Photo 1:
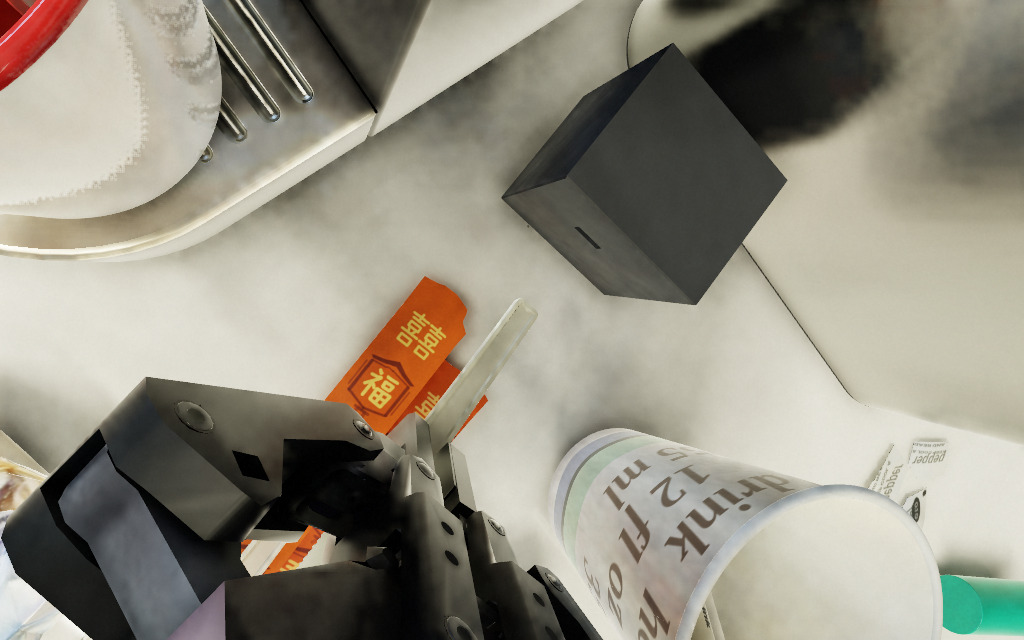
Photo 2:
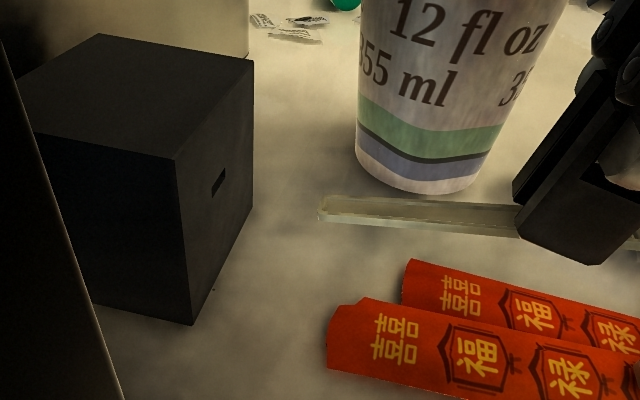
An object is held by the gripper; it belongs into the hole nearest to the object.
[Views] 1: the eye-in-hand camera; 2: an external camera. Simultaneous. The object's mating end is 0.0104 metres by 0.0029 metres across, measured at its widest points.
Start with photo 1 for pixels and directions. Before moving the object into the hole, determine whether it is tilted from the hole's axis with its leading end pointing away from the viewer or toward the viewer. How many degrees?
11 degrees away
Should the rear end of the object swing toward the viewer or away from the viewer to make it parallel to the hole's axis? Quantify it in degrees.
11 degrees away
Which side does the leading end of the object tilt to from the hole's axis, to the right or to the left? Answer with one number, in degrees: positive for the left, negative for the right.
2
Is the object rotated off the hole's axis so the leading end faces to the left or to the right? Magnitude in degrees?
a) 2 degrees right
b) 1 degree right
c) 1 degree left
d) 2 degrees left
d
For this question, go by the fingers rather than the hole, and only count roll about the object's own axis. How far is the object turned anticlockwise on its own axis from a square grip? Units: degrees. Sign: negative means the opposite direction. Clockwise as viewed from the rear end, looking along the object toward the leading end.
0
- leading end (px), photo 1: (528, 305)
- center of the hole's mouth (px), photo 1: (587, 237)
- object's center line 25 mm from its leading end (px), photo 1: (486, 363)
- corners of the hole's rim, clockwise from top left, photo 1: (573, 227), (578, 226), (601, 248), (596, 248)
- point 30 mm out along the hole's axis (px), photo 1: (535, 304)
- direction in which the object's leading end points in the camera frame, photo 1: [0.56, -0.77, 0.32]
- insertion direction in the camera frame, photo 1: [0.61, -0.78, 0.13]
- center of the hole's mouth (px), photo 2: (218, 182)
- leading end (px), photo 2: (319, 207)
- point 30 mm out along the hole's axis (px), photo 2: (314, 201)
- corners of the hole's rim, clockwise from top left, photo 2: (225, 166), (225, 177), (211, 198), (211, 188)
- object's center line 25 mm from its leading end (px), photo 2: (405, 213)
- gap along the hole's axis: 31.9 mm
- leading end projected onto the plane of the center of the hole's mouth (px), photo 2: (216, 186)
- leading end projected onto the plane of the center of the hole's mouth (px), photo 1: (584, 234)
